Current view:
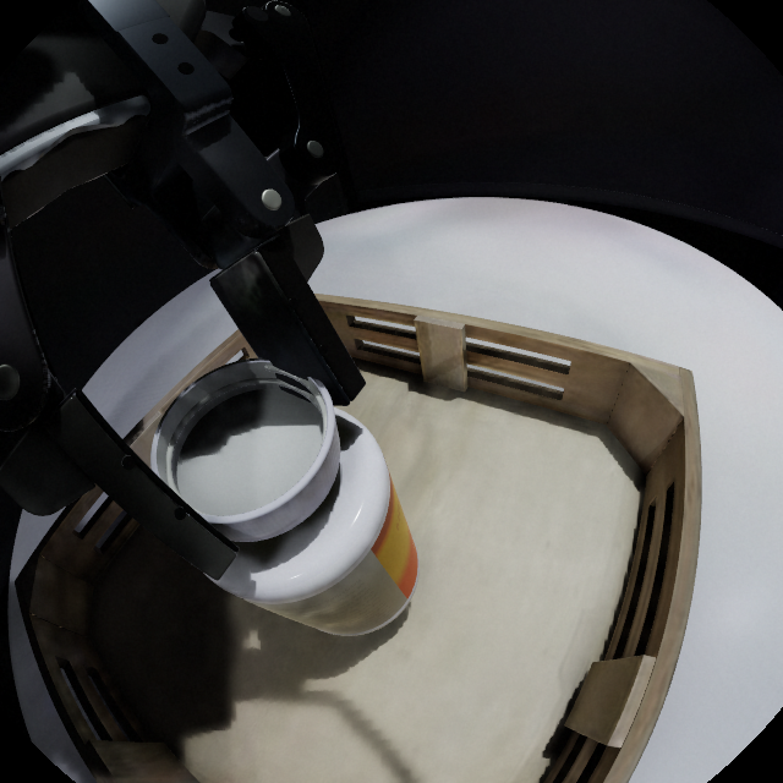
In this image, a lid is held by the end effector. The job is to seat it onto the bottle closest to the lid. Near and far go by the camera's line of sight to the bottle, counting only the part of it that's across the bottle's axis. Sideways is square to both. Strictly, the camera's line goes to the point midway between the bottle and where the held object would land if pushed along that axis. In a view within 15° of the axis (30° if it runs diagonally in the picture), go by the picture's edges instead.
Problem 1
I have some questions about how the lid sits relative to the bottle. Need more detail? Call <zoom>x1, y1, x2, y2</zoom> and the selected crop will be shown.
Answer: <zoom>120, 360, 480, 720</zoom>
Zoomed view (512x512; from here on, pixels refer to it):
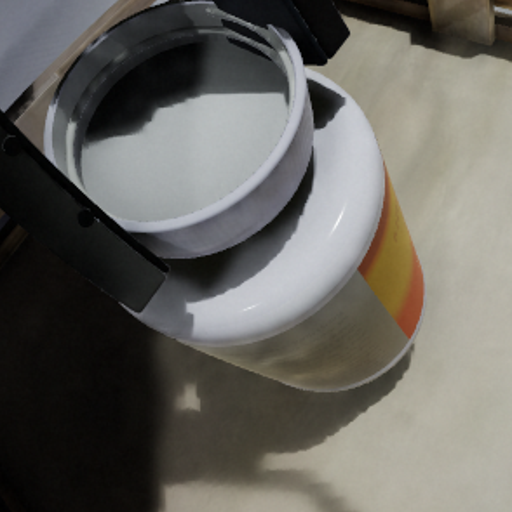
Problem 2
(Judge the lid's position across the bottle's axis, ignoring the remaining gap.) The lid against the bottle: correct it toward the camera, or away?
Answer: toward the camera
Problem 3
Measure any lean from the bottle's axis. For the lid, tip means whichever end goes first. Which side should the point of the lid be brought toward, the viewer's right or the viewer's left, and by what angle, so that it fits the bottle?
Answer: The viewer's right, 4°
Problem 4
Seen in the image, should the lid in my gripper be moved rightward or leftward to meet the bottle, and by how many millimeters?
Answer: Leftward, 0.7 mm
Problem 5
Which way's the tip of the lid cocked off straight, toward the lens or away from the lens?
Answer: Away
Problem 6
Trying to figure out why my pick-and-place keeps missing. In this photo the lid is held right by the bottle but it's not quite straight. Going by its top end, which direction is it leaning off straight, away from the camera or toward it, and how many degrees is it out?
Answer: Toward the camera, 9°
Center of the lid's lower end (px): [190, 138]
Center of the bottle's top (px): [210, 171]
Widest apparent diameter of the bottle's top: 301 px
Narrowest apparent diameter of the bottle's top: 237 px
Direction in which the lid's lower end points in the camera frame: [0.02, 0.67, 0.74]
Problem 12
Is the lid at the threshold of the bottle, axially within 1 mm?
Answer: No
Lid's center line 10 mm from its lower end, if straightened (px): [159, 98]
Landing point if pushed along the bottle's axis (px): [211, 165]
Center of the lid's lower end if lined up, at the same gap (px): [189, 145]
